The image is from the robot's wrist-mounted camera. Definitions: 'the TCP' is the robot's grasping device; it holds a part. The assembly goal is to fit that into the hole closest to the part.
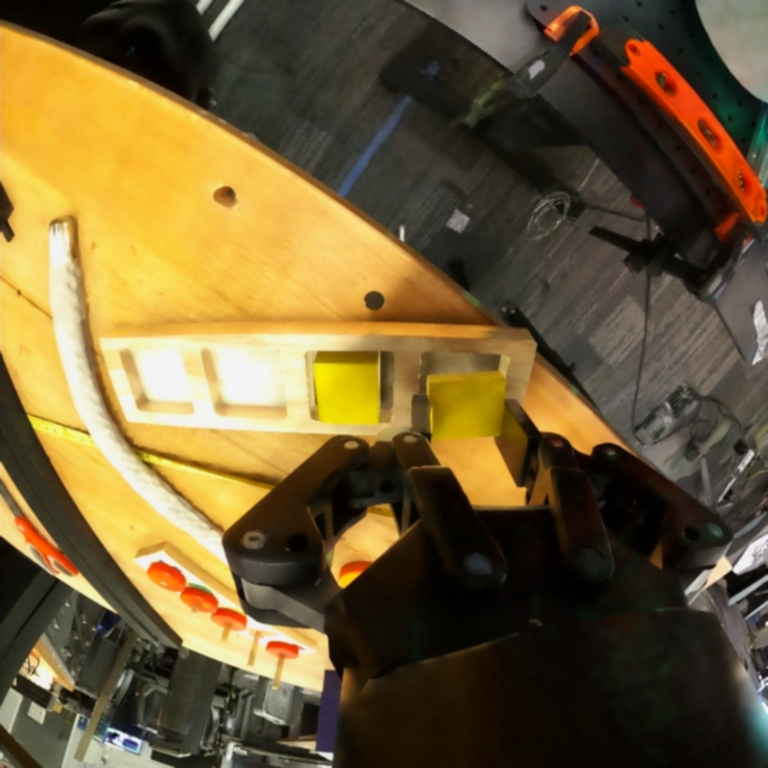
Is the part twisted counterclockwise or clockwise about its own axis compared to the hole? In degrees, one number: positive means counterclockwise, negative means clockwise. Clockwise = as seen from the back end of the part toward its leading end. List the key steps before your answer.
Across its leading end, its midline runs from [426, 403] to [499, 398]
Matched to the hole, that would run from [426, 399] to [499, 402]
So it's rolled about 6° counterclockwise
Answer: 6

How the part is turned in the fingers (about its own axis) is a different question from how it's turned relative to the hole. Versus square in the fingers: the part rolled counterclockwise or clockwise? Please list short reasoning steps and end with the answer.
Across its leading end, its midline runs from [426, 403] to [499, 398]
Square in the fingers, that would run from [426, 399] to [498, 402]
So it's rolled about 7° counterclockwise
Answer: Counterclockwise

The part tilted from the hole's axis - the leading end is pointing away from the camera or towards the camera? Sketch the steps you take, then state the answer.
If it were straight, the part would be seen about 35° from end-on
It's seen about 24° from end-on
Its back end leans 35 - 24 = 11° towards the camera, so its leading end points away from the camera
Answer: Away

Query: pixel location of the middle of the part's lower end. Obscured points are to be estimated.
[463, 401]

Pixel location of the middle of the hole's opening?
[461, 390]

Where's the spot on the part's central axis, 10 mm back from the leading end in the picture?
[467, 410]

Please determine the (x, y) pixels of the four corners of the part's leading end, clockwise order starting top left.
[425, 374], [499, 370], [498, 425], [427, 430]

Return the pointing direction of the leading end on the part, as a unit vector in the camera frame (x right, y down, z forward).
[0.04, -0.34, 0.94]

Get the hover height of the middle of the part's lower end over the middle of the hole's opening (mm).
8.8

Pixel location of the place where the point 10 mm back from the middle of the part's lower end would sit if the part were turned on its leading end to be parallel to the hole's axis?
[467, 414]

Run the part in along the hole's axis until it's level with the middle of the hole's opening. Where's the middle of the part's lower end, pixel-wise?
[460, 390]

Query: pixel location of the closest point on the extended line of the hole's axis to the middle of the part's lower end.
[464, 401]
